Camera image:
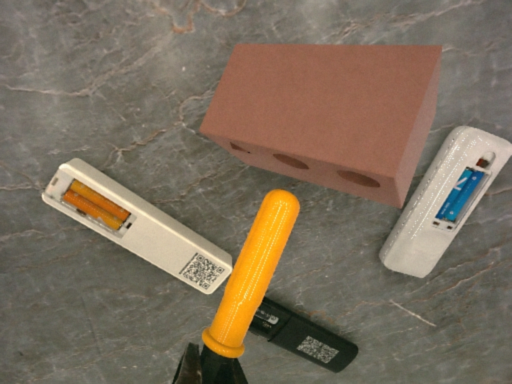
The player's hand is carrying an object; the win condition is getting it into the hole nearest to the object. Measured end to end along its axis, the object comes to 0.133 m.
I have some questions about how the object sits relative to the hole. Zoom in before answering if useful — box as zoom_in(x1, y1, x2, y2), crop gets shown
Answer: zoom_in(150, 80, 400, 330)
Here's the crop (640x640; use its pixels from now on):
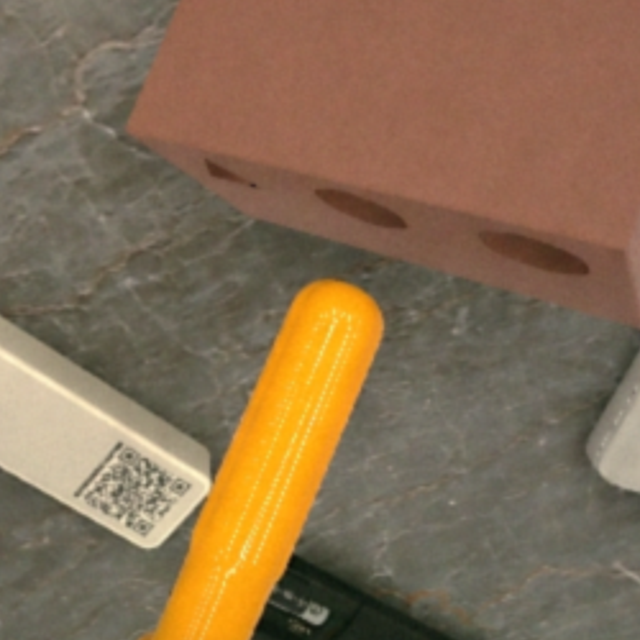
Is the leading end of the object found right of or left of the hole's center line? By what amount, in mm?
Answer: Right, 4 mm
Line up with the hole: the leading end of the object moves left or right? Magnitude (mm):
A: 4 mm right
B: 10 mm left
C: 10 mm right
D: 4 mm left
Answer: D
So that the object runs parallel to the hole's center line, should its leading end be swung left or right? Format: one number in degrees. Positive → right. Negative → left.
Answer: -2
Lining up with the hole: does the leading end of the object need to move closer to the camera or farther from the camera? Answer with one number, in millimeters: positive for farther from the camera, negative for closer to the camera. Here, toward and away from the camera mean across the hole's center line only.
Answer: 2
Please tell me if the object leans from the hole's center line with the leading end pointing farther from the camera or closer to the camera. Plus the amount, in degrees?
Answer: Farther, 1°
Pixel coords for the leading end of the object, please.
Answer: (351, 286)
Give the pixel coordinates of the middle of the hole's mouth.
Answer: (360, 209)
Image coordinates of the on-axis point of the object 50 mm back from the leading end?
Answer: (237, 551)
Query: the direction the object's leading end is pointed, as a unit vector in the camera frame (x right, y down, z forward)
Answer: [0.40, -0.91, 0.10]
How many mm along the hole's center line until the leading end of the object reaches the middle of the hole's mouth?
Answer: 14 mm
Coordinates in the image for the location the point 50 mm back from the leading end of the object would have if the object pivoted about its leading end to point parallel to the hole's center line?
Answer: (245, 553)
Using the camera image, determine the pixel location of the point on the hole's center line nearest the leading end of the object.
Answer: (332, 280)
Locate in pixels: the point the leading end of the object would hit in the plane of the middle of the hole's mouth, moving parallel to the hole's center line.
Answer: (379, 213)
